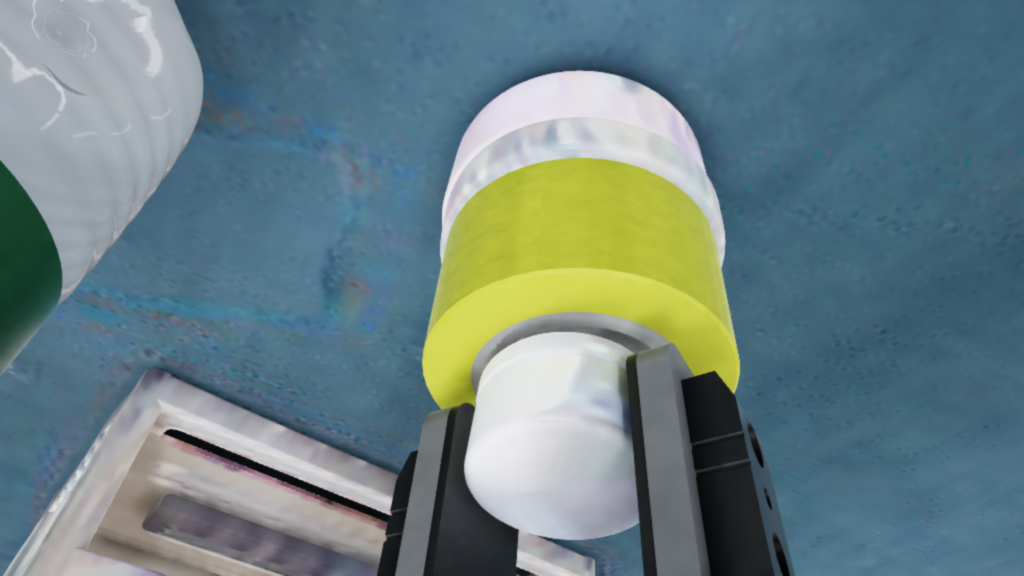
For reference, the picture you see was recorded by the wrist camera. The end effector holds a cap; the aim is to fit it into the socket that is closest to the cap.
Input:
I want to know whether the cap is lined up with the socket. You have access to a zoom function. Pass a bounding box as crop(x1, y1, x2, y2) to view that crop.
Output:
crop(360, 180, 750, 570)
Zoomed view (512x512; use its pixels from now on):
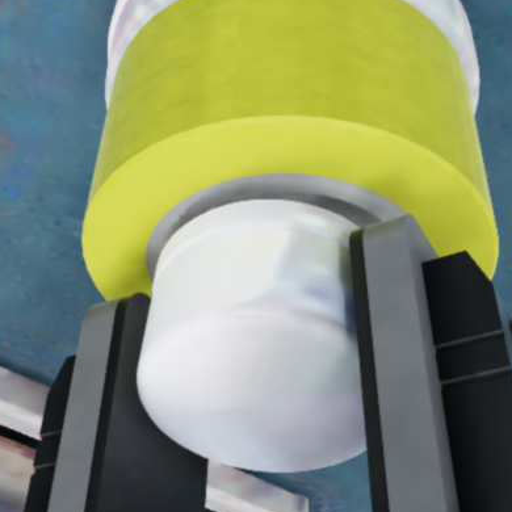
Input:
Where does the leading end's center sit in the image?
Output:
[272, 279]
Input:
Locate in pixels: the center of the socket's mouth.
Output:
[285, 267]
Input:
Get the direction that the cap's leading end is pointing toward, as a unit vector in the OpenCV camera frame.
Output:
[0.10, -0.64, 0.76]
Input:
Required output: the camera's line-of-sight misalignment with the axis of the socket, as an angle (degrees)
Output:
53 degrees
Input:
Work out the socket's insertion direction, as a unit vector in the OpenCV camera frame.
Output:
[0.07, -0.71, 0.70]
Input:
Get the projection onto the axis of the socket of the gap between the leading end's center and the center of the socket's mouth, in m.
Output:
0.0054 m
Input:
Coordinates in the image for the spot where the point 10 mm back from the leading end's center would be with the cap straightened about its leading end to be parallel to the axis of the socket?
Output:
[271, 346]
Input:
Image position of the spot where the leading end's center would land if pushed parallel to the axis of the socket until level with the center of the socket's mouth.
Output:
[273, 246]
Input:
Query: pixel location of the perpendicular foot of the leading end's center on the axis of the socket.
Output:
[285, 299]
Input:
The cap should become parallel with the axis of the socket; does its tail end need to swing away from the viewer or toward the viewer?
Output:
away
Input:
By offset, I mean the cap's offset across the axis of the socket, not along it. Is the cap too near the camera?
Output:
Yes
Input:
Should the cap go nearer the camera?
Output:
No
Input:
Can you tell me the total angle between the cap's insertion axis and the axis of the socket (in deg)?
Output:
6 degrees
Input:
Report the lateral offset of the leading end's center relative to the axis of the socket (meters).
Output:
0.0047 m
